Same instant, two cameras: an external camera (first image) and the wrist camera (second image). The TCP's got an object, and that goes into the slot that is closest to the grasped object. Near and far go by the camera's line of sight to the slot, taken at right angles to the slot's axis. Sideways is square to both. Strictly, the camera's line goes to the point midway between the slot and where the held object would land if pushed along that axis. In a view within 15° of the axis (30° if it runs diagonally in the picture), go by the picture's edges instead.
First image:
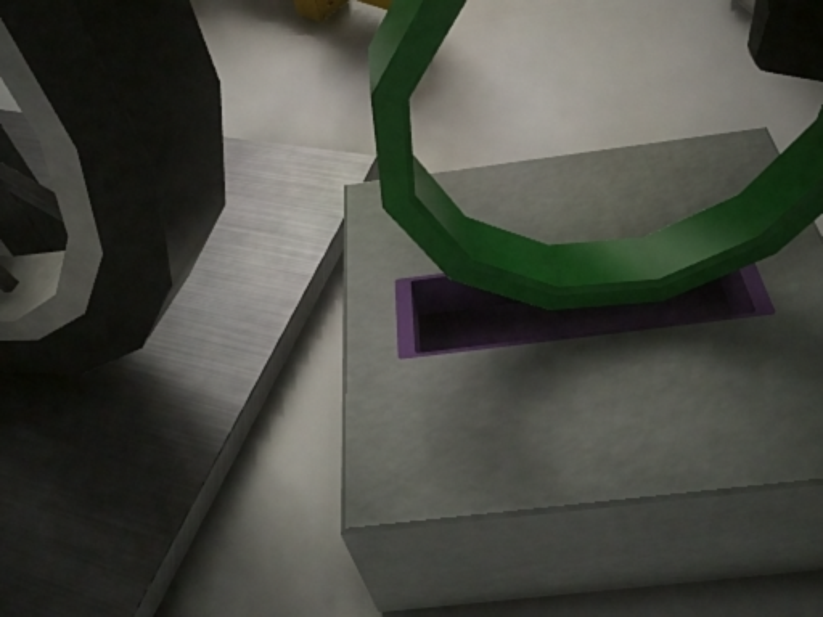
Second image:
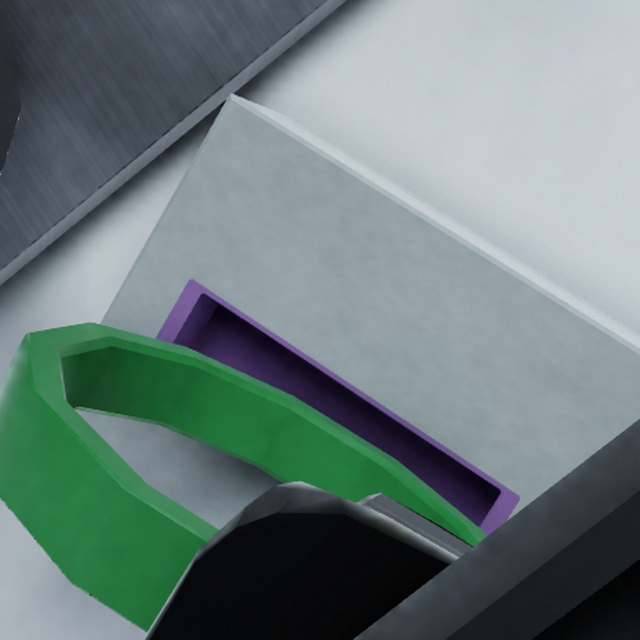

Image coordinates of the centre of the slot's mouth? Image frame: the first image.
(574, 295)
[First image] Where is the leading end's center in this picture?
(598, 281)
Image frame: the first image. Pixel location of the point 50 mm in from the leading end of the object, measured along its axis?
(644, 24)
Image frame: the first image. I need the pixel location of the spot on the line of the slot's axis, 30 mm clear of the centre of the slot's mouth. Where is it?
(576, 172)
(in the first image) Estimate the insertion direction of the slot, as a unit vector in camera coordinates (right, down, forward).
[0.14, 0.63, 0.77]
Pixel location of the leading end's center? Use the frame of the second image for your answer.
(326, 458)
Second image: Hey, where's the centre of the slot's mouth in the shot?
(321, 432)
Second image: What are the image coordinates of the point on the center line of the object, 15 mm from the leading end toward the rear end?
(305, 476)
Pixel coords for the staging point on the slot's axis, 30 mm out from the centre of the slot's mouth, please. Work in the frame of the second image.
(259, 458)
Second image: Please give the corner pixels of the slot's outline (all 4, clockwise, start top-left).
(202, 291), (502, 491), (445, 580), (152, 378)
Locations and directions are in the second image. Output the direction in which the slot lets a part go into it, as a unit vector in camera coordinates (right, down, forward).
[0.23, -0.02, 0.97]
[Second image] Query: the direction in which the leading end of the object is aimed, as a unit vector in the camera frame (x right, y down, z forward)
[0.15, -0.06, 0.99]
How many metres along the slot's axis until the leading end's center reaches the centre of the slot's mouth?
0.005 m
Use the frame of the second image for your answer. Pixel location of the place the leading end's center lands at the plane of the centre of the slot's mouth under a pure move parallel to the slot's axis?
(335, 454)
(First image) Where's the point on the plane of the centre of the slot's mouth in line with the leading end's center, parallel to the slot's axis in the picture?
(597, 299)
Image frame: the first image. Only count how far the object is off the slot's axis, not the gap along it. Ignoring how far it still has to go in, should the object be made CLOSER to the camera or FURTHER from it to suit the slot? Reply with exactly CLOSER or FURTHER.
FURTHER
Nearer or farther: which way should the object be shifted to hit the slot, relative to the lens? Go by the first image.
Farther
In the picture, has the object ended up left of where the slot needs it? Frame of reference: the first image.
No
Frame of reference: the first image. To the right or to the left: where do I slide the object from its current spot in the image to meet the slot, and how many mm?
To the left, 4 mm
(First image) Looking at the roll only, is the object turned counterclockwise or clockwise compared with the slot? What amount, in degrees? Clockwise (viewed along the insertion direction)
Counterclockwise, 1.0 degrees
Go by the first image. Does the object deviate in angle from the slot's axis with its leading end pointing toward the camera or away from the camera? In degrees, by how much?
Toward, 1.8 degrees
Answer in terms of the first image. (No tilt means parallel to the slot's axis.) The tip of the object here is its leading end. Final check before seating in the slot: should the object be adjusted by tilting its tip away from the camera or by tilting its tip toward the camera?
It should be adjusted by tilting its tip 1.8° away from the camera.
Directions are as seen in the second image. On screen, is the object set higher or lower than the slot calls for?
lower
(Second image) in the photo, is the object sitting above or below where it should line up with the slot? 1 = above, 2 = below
2
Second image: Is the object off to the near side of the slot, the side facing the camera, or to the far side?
near
